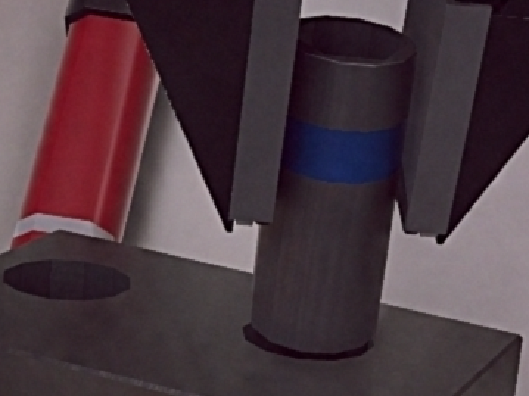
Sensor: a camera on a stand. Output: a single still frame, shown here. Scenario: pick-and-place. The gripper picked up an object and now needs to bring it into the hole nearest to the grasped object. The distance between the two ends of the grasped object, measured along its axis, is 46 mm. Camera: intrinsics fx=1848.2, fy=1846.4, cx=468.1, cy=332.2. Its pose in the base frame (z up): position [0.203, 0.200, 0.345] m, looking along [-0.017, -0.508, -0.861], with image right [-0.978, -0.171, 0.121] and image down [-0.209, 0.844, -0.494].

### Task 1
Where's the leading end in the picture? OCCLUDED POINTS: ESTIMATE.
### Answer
[312, 322]
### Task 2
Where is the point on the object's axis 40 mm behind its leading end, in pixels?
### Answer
[344, 78]
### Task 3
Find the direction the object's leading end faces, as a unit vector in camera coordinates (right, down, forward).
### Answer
[-0.15, 0.87, 0.47]
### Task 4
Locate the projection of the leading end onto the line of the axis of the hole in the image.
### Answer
[310, 317]
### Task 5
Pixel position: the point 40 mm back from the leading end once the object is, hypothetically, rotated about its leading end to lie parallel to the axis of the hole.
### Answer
[338, 65]
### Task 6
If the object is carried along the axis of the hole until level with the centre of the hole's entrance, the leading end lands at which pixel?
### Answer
[310, 342]
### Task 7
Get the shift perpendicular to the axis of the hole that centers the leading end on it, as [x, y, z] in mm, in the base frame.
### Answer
[0.6, -1.8, -1.6]
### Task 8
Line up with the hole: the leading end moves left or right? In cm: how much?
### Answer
left, 0.04 cm
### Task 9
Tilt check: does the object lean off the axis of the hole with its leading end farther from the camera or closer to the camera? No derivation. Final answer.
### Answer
farther
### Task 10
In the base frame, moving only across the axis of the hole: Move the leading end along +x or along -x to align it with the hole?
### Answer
+x
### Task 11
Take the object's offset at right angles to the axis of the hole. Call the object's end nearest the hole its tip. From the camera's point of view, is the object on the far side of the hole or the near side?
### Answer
The near side
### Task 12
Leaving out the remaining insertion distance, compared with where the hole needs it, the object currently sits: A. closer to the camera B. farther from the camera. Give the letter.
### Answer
A
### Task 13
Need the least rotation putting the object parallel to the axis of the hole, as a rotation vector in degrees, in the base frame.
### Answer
[9, 2, 1]
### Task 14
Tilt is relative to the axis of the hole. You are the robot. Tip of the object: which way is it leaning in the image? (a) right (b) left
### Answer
b
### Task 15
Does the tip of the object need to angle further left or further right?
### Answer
Further right
